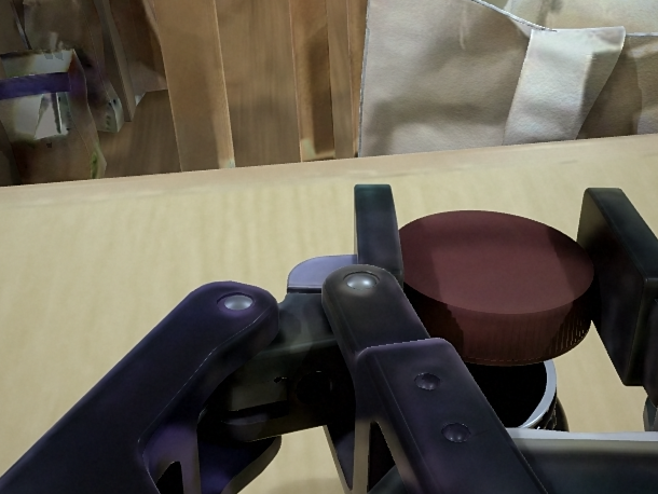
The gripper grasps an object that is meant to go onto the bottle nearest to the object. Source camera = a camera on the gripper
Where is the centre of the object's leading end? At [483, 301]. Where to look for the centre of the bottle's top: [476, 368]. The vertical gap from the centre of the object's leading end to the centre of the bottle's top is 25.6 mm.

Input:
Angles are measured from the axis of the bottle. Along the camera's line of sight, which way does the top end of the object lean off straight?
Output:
Away from the camera
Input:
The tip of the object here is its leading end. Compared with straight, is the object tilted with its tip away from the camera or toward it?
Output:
It's tilted with its tip toward the camera.
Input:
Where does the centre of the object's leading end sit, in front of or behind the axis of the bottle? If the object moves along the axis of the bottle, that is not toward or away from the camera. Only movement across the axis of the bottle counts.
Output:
In front
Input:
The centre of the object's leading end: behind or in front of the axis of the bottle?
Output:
In front
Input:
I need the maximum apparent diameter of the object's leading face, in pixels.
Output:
213
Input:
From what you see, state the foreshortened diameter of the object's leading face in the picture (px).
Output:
113
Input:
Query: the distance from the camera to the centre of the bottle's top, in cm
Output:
19.1 cm
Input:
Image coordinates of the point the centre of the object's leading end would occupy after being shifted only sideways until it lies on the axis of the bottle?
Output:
[485, 291]
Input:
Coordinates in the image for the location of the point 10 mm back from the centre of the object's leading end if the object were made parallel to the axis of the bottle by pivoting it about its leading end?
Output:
[487, 267]
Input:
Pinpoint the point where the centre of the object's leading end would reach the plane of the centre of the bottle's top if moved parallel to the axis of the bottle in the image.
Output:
[474, 378]
